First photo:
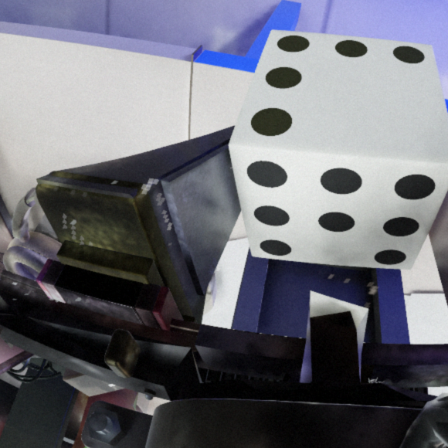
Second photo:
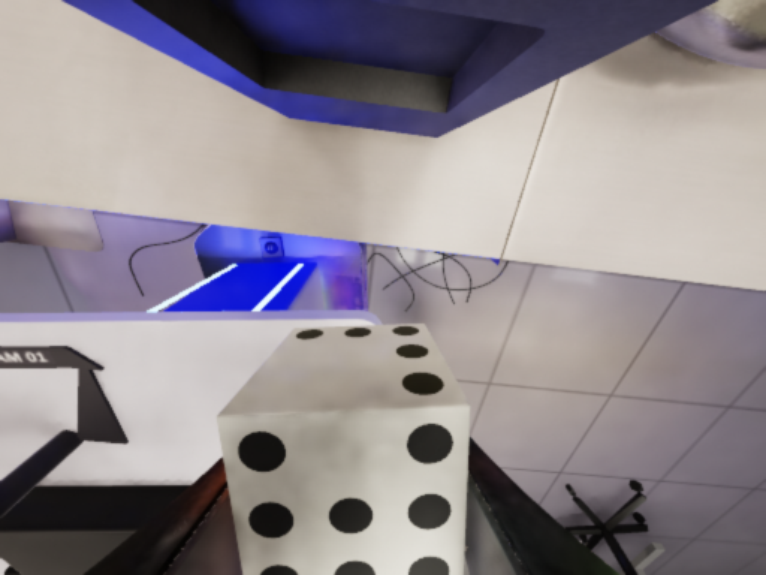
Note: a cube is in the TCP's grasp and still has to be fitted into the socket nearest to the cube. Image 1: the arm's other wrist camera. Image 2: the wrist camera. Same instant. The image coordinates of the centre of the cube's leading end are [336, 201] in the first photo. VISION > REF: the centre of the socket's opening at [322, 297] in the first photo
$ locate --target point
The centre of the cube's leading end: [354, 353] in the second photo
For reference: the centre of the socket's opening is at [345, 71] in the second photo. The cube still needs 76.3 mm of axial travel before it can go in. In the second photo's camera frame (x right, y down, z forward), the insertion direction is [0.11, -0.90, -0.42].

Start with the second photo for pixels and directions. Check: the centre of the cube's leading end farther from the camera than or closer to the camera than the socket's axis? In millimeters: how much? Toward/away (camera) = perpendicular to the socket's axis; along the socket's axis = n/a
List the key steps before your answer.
The second photo: leading end at [354, 353], socket at [345, 71]
The first photo: leading end at [336, 201], socket at [322, 297]
Let g be the gap along the axis, d the offset away from the second photo's camera, and s the offset to the right in the second photo
s ≈ 7.2 mm
In the second photo it looks 71.8 mm out along the axis: 0.97 g + 0.24 d - 0.01 s = 71.8
In the first photo it looks 37.6 mm out along the axis: 0.6 g + 0.79 d - 0.1 s = 37.6
Solving: g = 76.5 mm, d = -9.6 mm
=> Closer, 9.6 mm
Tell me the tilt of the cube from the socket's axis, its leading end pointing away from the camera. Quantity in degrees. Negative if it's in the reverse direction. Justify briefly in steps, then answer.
If it were straight, the cube would be seen about 129° from end-on
It's seen about 115° from end-on
Its rear end leans 129 - 115 = 14° closer to the camera, so its leading end points farther from the camera
=> 14
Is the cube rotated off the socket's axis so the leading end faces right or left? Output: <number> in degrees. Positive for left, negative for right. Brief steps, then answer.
Leading end at [354, 353]
50 mm back along its center line: [360, 480]
If it were straight, that would be at [346, 450]
The difference has a component of 14.8 px right
At about 2.58 px/mm, that's 14.8 / 2.58 = 5.7 mm
Its rear end leans asin(5.7 / 50) = 7° that way, so its leading end points left
=> 7
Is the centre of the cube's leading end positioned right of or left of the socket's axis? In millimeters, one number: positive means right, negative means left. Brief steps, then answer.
Leading end at [354, 353], socket at [345, 71]
Gap along the axis ≈ 76.3 mm
Pushed straight in, it lands at [378, 63]
Its miss has a component of 32.6 px right
Scale that way ≈ 4.51 px/mm
Offset = 32.6 / 4.51 = 7.2 mm
=> 7.2
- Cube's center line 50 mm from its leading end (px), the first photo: [346, 104]
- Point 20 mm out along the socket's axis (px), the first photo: [329, 274]
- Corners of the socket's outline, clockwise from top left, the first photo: [271, 245], [375, 261], [382, 353], [255, 337]
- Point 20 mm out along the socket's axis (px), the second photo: [341, 163]
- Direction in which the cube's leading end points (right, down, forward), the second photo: [-0.03, -0.98, -0.19]
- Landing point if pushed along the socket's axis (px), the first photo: [306, 308]
